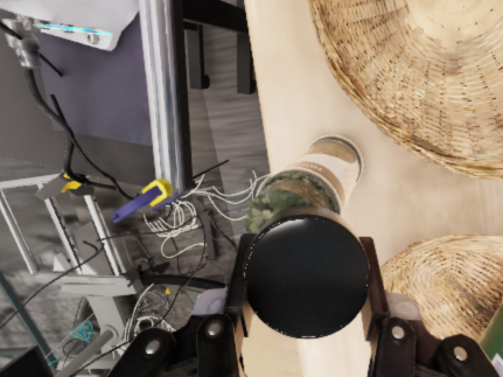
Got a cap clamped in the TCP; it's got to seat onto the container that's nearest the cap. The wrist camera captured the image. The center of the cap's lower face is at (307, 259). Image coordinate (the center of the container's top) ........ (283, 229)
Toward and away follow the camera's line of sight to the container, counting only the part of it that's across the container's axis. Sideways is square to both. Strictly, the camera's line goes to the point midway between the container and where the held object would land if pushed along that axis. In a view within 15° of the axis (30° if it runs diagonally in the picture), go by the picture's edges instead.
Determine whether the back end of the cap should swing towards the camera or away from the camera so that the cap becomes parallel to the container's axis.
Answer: away
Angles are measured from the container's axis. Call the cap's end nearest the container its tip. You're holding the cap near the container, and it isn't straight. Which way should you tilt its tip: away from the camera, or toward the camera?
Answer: toward
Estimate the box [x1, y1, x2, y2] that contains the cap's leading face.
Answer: [251, 204, 362, 313]
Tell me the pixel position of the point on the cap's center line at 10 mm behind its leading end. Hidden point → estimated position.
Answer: (306, 268)
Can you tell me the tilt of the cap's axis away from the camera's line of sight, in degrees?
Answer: 20
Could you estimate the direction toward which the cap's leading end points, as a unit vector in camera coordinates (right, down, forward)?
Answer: [0.03, -0.07, 1.00]
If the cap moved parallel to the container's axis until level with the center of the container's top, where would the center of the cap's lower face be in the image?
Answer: (312, 248)
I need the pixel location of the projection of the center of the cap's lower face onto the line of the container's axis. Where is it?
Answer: (276, 239)
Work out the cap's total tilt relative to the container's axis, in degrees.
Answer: 20
